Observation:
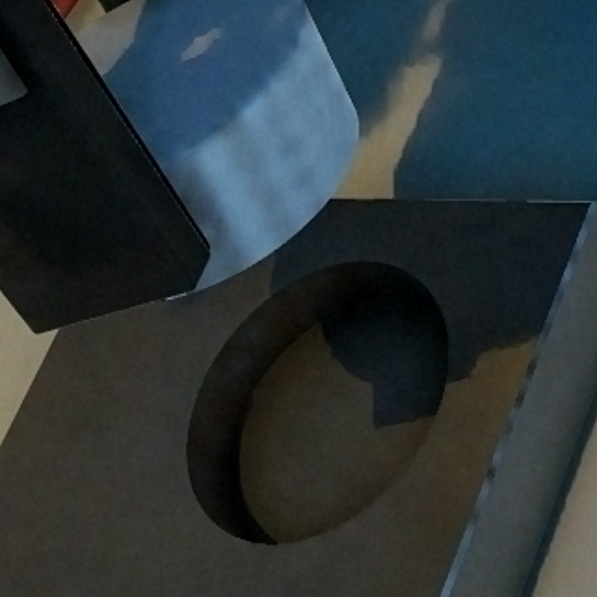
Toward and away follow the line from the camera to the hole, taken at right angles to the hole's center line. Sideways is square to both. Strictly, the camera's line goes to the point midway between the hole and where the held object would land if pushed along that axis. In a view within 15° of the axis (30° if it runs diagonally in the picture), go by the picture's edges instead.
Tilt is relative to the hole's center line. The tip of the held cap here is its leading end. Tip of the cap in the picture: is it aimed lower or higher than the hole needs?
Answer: lower
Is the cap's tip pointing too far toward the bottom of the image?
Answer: Yes
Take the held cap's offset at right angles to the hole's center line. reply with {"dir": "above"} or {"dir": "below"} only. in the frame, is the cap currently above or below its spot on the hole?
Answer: {"dir": "above"}
